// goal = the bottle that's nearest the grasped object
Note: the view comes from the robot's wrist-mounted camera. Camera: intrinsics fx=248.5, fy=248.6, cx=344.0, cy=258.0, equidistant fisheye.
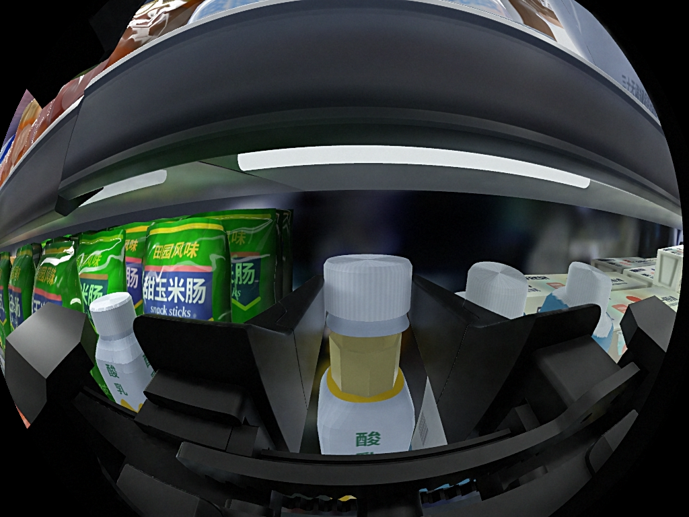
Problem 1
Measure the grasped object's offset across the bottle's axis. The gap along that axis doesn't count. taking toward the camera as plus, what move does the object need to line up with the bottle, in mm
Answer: +5.3 mm

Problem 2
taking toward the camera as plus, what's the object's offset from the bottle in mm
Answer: -5.3 mm

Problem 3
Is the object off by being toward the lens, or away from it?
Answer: Away from the lens, 5.3 mm.

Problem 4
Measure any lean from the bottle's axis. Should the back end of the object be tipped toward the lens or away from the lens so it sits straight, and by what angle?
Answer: Toward the lens, 4°

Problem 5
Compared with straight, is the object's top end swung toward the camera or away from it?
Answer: The top end is swung away from the camera.
